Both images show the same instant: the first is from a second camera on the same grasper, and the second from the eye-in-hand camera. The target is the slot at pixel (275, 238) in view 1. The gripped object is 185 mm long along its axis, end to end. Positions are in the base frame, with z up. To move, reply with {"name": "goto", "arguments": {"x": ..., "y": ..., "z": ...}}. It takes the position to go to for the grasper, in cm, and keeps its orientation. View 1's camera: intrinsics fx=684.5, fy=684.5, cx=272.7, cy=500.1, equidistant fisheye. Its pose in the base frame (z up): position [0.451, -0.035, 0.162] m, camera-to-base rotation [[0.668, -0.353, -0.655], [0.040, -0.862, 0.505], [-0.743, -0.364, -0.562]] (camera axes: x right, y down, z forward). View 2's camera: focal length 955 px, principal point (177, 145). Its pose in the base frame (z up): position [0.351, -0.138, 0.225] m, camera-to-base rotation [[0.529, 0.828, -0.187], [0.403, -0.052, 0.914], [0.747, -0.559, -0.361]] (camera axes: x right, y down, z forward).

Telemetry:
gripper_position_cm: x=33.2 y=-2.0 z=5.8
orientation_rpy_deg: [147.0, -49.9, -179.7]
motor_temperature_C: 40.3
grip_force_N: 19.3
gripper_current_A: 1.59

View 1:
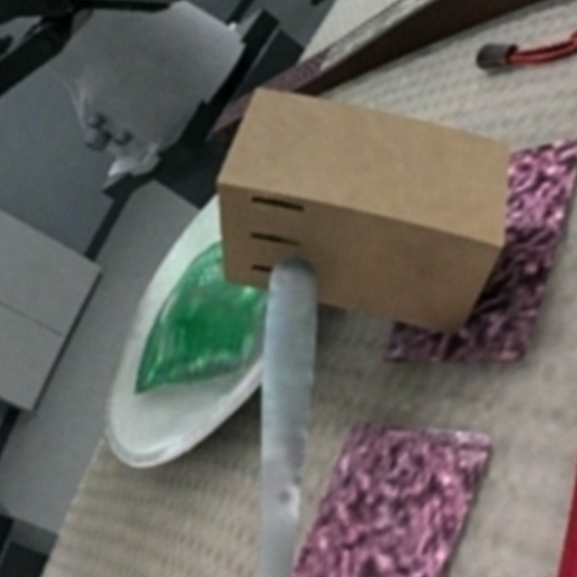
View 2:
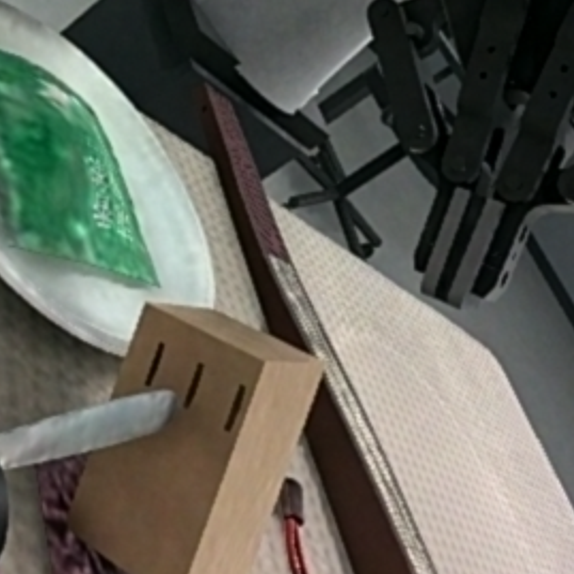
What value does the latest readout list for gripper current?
1.59 A
